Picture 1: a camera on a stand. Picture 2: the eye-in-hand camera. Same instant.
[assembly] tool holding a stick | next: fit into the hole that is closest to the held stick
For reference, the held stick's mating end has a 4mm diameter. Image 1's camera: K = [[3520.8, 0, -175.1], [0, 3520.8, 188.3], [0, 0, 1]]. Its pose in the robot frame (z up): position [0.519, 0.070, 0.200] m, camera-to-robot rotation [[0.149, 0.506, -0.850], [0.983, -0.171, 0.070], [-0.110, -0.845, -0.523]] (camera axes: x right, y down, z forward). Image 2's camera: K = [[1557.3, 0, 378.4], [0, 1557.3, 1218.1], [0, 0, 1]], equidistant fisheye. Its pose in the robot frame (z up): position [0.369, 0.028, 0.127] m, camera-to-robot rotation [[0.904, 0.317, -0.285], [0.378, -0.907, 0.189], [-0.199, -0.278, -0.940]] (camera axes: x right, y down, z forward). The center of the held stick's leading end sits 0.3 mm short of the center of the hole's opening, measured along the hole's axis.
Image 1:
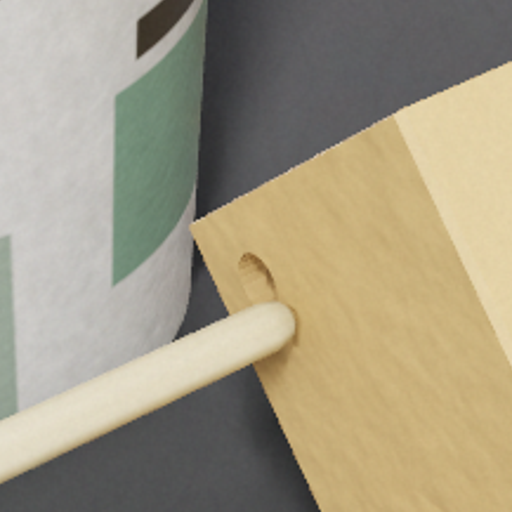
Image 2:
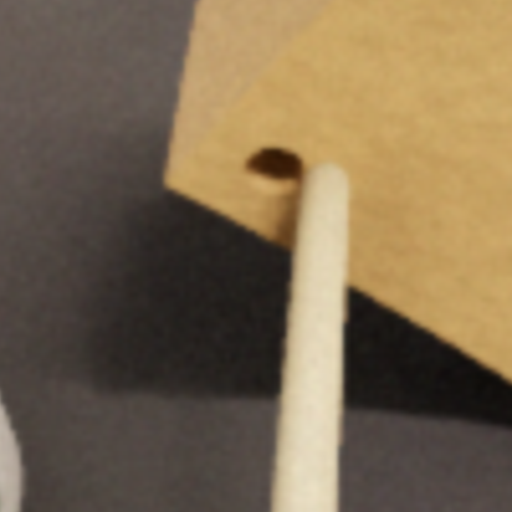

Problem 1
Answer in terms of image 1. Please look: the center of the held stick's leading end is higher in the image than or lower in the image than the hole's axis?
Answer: Lower
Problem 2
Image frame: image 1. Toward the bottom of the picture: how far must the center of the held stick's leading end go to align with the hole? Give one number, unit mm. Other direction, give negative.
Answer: -3.2
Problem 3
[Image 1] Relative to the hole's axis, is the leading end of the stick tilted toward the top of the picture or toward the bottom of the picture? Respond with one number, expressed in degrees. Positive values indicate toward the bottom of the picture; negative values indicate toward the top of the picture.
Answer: -1
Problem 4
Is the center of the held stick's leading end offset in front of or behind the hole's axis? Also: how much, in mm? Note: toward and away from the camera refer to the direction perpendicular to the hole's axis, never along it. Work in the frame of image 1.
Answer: In front, 2.4 mm
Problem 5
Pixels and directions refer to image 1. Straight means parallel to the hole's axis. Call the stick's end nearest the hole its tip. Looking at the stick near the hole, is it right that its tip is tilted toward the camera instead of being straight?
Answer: Yes
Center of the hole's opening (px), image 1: [258, 283]
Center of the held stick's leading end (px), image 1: [287, 317]
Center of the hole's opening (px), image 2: [274, 170]
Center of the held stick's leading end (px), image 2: [325, 173]
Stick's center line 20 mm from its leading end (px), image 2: [314, 337]
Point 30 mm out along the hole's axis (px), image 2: [253, 422]
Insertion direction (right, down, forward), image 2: [0.01, -0.96, 0.28]
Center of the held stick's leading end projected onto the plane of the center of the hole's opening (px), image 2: [326, 171]
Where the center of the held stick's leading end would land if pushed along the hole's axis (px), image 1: [291, 316]
